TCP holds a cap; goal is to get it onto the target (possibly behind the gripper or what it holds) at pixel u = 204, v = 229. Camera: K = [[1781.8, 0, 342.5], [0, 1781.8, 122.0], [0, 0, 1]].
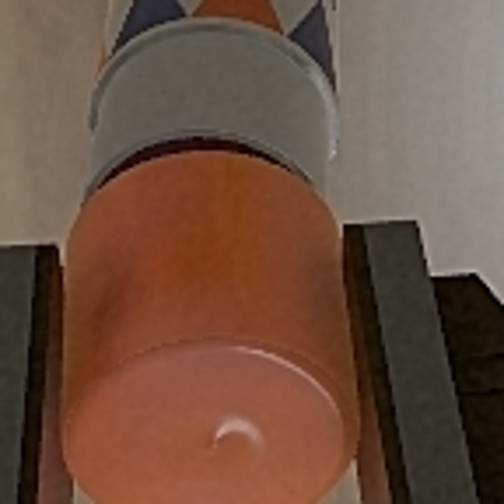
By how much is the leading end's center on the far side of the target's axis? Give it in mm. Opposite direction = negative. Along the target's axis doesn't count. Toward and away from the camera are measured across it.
0.4
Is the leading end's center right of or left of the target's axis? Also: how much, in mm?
Right, 0.3 mm
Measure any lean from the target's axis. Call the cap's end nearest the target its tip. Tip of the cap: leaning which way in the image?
Left
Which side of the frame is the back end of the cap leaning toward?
Right
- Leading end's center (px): [204, 259]
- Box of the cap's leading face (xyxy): [64, 149, 341, 359]
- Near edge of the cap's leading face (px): [215, 149]
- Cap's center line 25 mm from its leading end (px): [212, 447]
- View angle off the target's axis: 40 deg
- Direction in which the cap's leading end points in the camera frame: [-0.09, -0.59, 0.80]
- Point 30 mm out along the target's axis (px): [182, 451]
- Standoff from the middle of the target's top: 4.1 mm
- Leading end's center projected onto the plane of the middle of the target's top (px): [207, 232]
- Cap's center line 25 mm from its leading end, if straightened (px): [186, 447]
